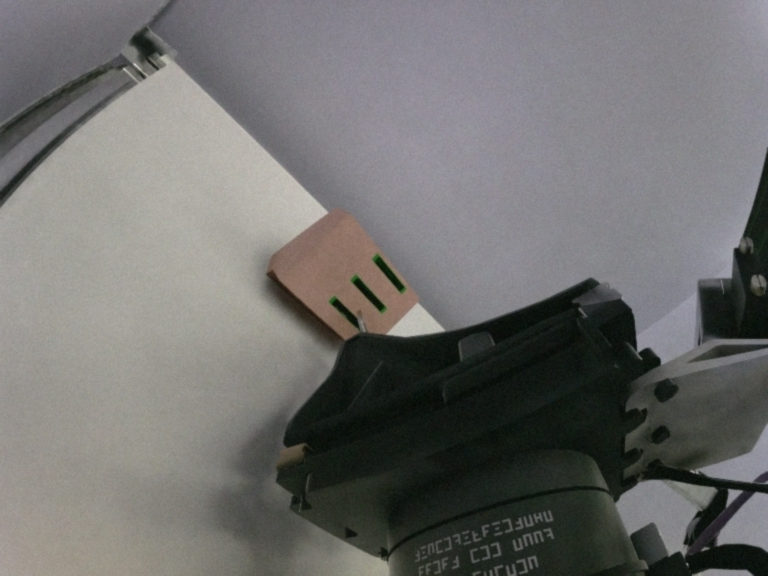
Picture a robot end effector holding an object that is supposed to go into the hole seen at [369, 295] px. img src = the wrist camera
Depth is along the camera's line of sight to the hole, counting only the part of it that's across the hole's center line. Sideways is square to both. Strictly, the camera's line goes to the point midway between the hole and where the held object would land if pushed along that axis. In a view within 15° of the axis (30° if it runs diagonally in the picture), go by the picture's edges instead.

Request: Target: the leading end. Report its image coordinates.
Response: (364, 324)

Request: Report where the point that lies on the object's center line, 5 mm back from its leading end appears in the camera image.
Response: (364, 329)

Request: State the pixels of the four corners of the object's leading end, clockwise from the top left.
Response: (357, 309), (360, 308), (370, 338), (367, 339)

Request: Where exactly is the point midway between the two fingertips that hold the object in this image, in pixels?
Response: (377, 346)

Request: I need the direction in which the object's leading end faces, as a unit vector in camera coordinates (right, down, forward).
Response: [-0.11, -0.42, 0.90]

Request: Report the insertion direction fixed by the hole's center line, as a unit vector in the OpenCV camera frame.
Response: [-0.46, -0.35, 0.82]

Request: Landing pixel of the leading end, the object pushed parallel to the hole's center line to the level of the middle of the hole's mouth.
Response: (358, 318)

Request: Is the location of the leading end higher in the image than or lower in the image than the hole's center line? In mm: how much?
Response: 14.3 mm lower

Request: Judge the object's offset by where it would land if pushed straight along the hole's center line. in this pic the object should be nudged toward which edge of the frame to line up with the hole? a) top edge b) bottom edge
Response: a

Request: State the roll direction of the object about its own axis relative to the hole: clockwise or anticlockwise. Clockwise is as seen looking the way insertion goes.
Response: clockwise

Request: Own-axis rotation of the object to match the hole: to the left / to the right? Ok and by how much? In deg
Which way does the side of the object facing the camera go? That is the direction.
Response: 23° left

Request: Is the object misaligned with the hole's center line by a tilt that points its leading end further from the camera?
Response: yes

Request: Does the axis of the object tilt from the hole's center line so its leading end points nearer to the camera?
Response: no

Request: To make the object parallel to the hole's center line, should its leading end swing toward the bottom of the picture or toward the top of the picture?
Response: down

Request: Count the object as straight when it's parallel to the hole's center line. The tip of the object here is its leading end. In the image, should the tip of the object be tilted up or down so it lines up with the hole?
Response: down
